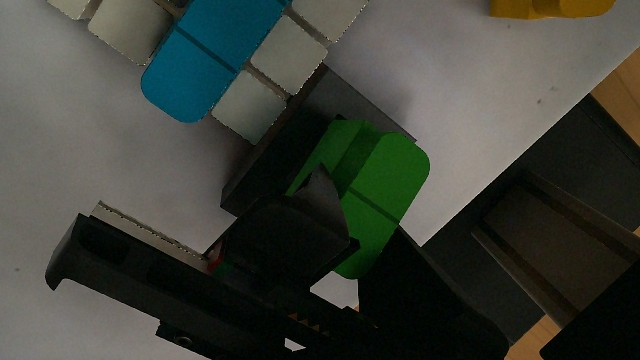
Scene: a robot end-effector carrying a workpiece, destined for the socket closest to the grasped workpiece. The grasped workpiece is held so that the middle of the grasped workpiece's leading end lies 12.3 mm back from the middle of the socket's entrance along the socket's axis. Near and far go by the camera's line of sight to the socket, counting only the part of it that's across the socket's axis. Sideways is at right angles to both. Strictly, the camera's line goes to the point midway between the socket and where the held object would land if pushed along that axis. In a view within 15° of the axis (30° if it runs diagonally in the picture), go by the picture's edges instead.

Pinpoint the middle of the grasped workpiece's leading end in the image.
(323, 185)
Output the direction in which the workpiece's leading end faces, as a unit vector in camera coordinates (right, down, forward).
[-0.34, -0.13, 0.93]
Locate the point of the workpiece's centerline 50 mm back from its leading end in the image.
(365, 202)
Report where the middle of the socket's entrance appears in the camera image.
(323, 178)
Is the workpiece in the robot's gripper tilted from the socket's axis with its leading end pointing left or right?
left
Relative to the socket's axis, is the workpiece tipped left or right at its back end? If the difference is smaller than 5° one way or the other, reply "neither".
right
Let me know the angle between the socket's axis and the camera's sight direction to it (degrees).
24.0°
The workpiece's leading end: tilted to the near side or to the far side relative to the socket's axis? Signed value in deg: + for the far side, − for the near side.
9.1
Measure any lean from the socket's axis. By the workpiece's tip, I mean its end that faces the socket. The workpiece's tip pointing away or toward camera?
away
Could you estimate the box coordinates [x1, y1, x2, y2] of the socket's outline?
[261, 112, 385, 237]
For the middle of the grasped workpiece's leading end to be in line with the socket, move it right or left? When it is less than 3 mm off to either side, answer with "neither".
neither
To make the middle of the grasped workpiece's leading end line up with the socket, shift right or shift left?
right
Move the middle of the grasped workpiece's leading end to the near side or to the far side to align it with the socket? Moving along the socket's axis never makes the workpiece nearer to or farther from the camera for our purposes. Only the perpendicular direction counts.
far side
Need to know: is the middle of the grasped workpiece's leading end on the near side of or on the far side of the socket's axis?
near side
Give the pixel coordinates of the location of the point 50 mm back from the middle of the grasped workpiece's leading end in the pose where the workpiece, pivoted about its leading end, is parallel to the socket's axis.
(342, 232)
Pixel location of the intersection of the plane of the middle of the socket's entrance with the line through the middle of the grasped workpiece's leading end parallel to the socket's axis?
(319, 176)
